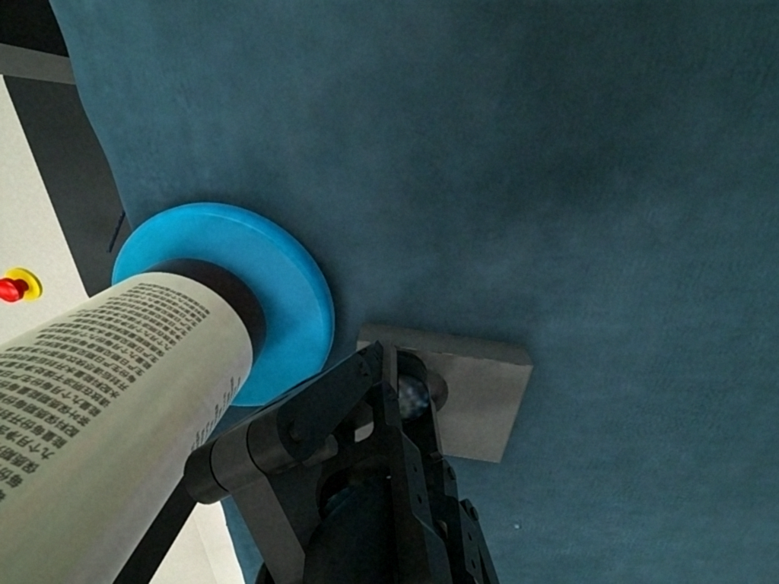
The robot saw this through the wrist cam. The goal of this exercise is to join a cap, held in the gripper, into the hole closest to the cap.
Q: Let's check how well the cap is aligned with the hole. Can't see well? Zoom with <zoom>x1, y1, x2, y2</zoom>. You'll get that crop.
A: <zoom>300, 290, 460, 450</zoom>
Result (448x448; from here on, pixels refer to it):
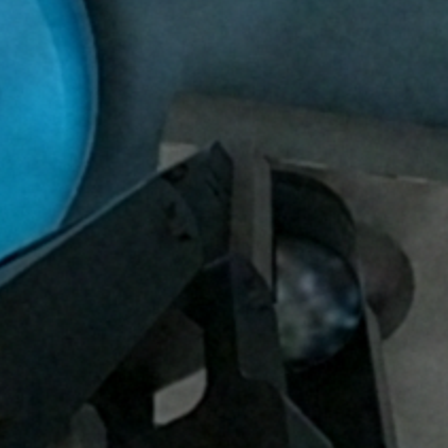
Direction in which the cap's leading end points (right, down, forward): [0.04, -0.42, 0.91]
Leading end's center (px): (273, 237)
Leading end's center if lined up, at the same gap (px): (326, 294)
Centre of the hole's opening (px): (326, 288)
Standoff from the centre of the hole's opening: 1.5 mm
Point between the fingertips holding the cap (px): (264, 272)
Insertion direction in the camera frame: [0.08, -0.40, 0.91]
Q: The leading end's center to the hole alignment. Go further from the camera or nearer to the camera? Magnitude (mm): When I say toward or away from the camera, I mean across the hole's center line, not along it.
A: Further, 11.9 mm
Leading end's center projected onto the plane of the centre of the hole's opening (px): (273, 232)
